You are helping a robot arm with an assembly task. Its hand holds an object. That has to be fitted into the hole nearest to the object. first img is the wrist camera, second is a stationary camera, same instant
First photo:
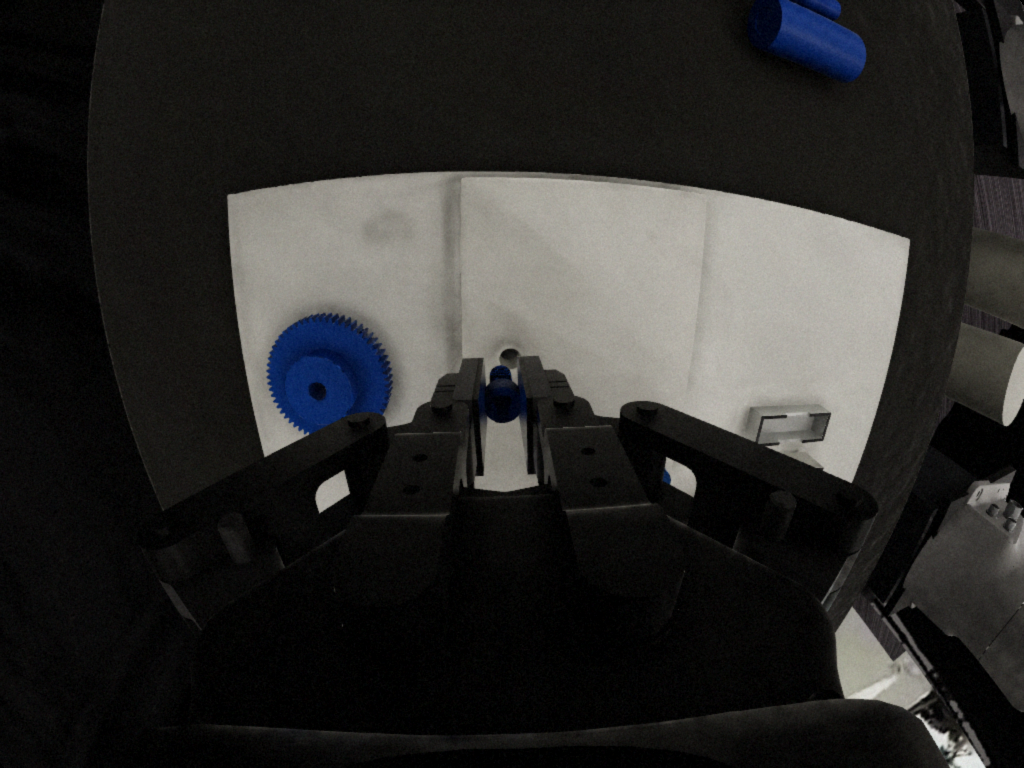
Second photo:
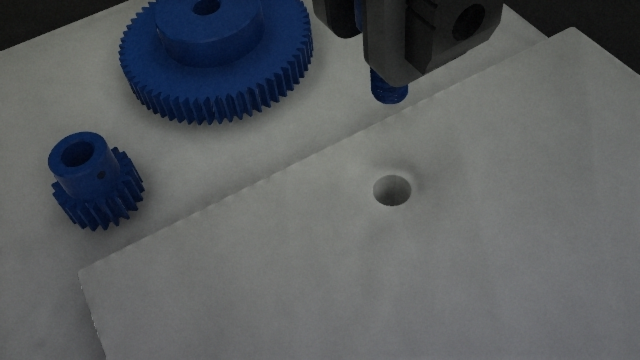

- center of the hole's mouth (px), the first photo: [510, 359]
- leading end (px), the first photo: [500, 375]
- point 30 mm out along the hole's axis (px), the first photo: [514, 384]
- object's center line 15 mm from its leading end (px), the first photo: [501, 391]
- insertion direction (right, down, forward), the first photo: [-0.06, -0.36, 0.93]
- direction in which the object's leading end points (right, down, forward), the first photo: [-0.05, -0.37, 0.93]
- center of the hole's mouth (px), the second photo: [391, 189]
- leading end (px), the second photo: [389, 91]
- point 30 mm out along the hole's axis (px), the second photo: [391, 102]
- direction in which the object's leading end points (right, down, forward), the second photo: [0.10, 0.59, 0.80]
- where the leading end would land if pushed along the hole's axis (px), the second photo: [389, 170]
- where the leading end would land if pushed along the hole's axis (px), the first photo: [498, 352]

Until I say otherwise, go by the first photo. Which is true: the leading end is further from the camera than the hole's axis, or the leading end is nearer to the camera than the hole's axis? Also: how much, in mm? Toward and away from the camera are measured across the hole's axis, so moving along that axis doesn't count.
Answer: 3.4 mm nearer

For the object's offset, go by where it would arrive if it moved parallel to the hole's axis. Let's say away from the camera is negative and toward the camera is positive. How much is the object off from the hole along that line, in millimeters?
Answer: +3.4 mm

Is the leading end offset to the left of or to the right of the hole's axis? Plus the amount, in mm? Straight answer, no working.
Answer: 4.7 mm left

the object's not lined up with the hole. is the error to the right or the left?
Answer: to the left

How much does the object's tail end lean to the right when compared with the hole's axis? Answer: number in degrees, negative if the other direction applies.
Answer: -0.2

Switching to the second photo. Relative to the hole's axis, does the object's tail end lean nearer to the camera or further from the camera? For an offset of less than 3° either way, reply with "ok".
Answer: ok

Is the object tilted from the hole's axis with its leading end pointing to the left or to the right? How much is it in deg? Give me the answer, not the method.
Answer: 0.5° right
